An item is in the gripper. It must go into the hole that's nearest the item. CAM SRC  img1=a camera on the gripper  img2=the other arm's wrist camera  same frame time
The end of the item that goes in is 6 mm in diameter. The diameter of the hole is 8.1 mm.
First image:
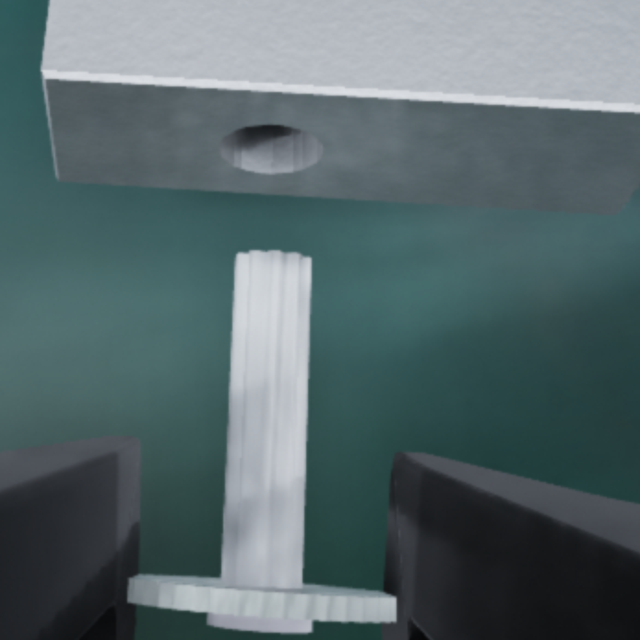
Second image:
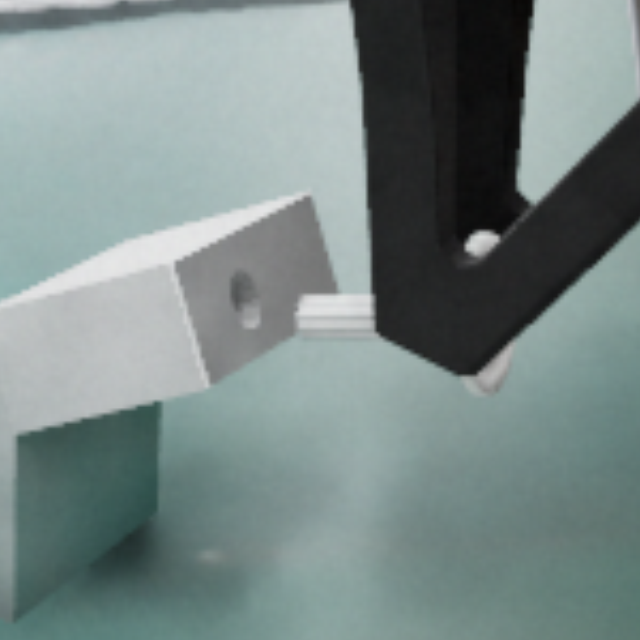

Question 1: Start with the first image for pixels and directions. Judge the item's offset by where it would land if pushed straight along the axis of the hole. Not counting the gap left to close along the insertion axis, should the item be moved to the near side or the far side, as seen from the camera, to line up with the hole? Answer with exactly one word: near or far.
near

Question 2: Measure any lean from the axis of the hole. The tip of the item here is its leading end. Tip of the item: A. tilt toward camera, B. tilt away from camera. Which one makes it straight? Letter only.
B

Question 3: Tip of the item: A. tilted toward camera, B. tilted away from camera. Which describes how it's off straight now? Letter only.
A
